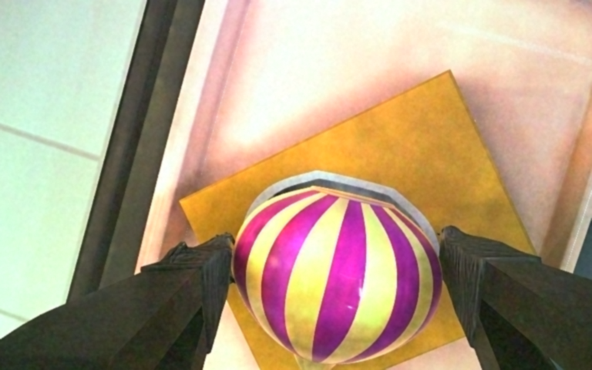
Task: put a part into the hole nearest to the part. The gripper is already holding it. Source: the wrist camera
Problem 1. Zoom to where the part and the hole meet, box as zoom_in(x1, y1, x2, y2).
zoom_in(180, 20, 530, 370)
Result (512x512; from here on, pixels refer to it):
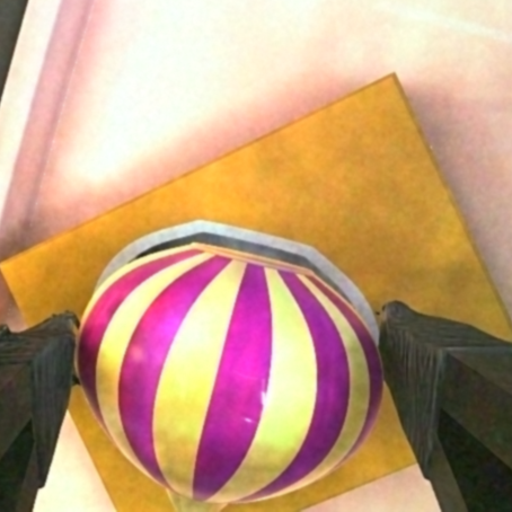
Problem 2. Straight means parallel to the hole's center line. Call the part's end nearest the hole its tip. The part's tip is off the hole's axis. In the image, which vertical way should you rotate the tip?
Up
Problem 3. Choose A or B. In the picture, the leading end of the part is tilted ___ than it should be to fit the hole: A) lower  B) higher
A
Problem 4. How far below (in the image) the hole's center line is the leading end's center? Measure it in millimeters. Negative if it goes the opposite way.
-0.3
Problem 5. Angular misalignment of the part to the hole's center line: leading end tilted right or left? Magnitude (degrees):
7 degrees left
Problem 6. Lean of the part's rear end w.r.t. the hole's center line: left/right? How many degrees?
7 degrees right
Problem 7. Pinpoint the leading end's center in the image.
[225, 366]
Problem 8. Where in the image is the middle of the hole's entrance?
[230, 341]
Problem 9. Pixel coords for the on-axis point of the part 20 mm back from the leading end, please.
[232, 391]
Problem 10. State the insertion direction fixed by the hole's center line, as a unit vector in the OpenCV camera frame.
[0.12, -0.08, 0.99]
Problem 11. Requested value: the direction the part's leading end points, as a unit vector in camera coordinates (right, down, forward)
[0.01, -0.05, 1.00]
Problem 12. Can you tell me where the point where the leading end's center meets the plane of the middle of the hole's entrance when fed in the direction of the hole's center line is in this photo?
[231, 340]
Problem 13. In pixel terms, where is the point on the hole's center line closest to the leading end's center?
[223, 368]
